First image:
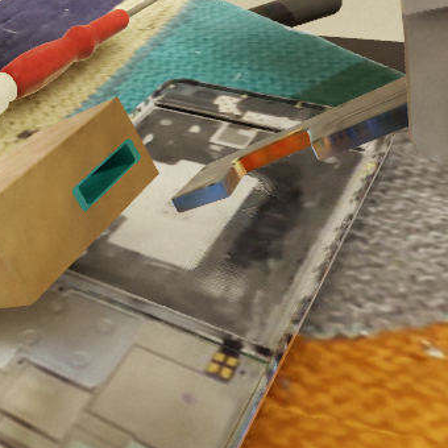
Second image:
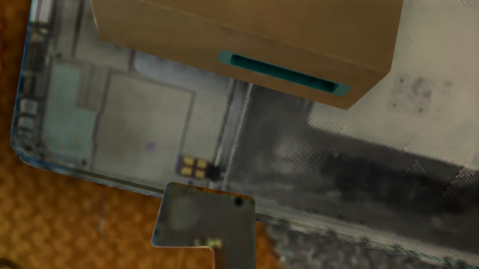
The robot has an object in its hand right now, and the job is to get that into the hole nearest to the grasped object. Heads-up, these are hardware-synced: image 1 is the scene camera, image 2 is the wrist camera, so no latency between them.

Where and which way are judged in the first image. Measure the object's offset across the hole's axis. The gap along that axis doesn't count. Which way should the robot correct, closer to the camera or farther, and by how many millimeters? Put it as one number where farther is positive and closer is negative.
+5 mm

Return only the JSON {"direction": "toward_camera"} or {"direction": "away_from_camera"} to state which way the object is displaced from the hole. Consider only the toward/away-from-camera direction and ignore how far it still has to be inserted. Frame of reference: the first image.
{"direction": "toward_camera"}

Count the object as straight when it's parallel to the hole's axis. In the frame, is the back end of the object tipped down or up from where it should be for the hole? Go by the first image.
up

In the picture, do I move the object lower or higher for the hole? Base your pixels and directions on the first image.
Move it higher in the picture.

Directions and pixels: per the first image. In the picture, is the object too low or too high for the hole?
It's too low in the picture.

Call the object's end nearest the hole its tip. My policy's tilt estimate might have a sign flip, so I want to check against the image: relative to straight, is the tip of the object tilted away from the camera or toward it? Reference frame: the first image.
The tip is tilted toward the camera.

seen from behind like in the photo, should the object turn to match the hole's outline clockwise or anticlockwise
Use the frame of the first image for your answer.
anticlockwise
